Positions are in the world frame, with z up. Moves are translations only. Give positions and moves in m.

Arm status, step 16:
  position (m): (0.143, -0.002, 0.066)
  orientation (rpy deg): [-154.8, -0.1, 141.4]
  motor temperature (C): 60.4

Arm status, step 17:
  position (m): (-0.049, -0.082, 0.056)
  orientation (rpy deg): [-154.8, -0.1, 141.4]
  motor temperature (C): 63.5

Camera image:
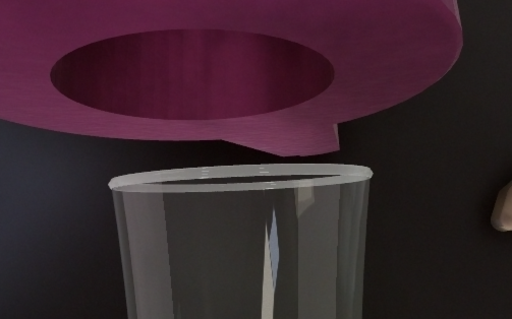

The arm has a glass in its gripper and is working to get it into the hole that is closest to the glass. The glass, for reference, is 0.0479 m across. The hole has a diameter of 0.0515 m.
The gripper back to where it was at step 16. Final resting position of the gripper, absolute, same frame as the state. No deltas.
(0.143, -0.002, 0.066)

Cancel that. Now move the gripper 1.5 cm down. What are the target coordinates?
(-0.049, -0.082, 0.041)
